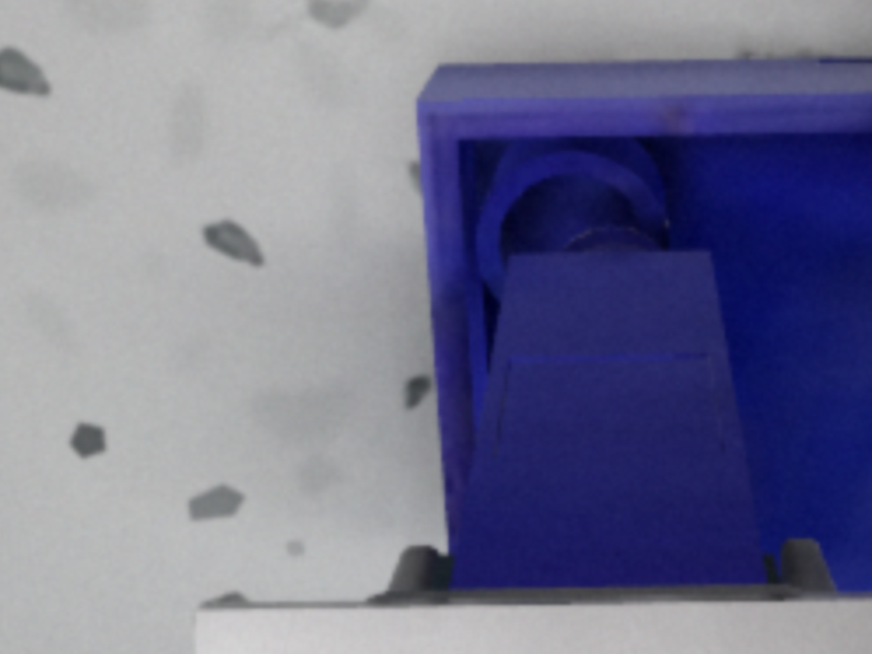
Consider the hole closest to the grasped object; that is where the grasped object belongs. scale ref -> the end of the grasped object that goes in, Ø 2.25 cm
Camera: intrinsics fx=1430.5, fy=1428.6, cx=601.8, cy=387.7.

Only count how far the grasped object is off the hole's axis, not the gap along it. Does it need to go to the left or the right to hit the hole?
left
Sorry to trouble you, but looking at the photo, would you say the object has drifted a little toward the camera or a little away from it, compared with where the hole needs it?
away
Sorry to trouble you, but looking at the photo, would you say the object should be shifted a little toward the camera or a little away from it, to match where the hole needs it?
toward
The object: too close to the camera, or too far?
Too far
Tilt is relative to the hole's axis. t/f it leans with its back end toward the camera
false
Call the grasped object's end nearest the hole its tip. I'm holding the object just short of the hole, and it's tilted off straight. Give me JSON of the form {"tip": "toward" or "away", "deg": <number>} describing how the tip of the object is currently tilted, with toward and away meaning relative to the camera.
{"tip": "toward", "deg": 3}
